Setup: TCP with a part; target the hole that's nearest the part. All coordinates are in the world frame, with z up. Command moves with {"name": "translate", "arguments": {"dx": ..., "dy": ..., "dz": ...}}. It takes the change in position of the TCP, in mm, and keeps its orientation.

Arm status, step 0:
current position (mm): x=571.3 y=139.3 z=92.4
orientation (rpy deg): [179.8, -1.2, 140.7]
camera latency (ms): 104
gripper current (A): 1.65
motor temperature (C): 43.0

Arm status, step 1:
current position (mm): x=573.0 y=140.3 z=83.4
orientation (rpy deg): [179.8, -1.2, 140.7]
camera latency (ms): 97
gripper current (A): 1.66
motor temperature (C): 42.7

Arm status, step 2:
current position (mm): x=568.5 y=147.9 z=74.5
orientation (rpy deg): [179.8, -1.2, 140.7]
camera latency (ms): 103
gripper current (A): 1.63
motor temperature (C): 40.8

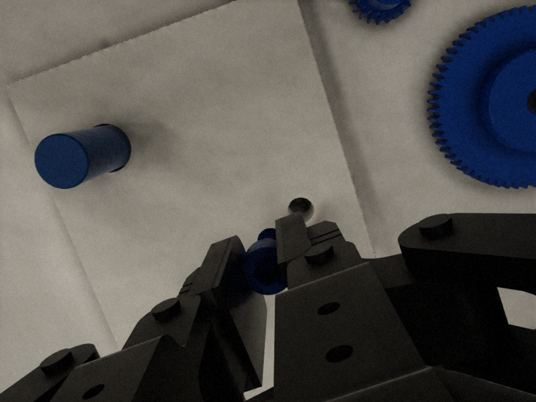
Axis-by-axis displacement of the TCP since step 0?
x=-2.8 y=8.6 z=-17.9

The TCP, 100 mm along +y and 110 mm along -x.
{"name": "translate", "arguments": {"dx": -110.0, "dy": 100.0, "dz": 0.0}}
